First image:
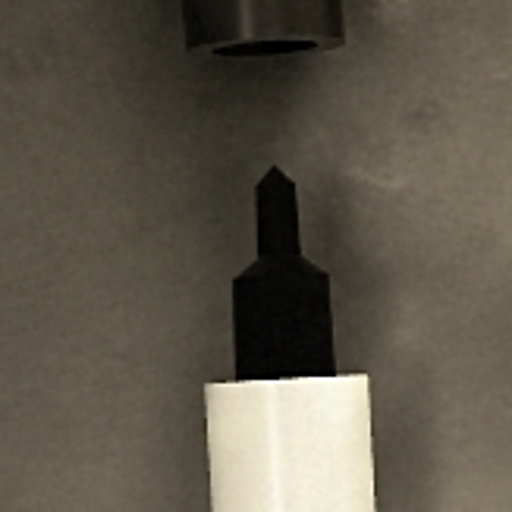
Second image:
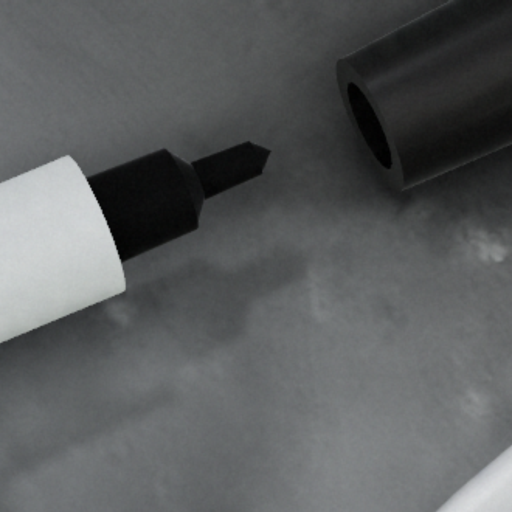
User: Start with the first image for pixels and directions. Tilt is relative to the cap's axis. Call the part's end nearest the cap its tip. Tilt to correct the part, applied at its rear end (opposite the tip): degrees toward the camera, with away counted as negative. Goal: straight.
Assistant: -3°
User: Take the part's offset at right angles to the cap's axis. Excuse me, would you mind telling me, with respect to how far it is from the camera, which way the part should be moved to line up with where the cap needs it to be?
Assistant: Farther from the camera
